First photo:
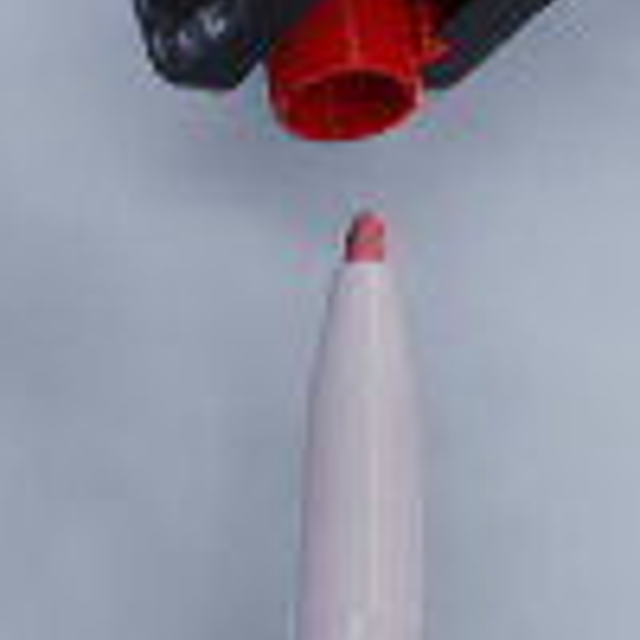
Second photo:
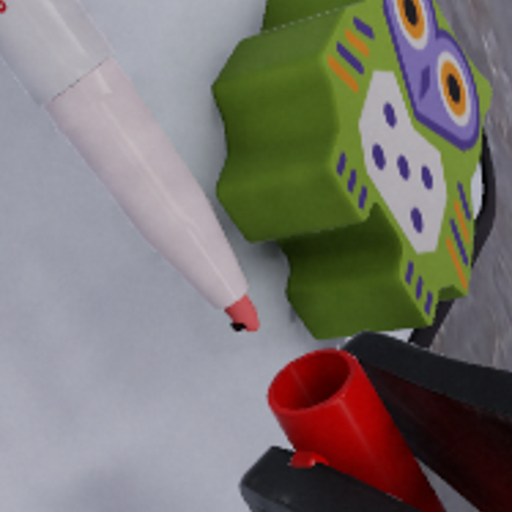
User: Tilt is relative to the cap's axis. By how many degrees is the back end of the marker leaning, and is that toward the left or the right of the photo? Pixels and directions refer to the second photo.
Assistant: 5°, toward the left.
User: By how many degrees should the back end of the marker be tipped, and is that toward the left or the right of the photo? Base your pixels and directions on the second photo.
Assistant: 5°, toward the right.
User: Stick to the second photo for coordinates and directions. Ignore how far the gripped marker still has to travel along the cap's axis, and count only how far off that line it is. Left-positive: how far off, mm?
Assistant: 2.4 mm
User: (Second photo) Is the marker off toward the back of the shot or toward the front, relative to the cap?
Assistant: Toward the back
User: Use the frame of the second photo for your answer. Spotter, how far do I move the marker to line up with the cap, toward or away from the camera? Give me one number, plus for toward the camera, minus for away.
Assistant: +1.4 mm
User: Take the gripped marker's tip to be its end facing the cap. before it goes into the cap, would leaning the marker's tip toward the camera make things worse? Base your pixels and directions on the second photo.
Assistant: yes
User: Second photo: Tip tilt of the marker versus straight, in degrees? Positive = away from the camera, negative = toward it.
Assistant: -16°
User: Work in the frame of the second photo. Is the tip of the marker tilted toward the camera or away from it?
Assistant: toward
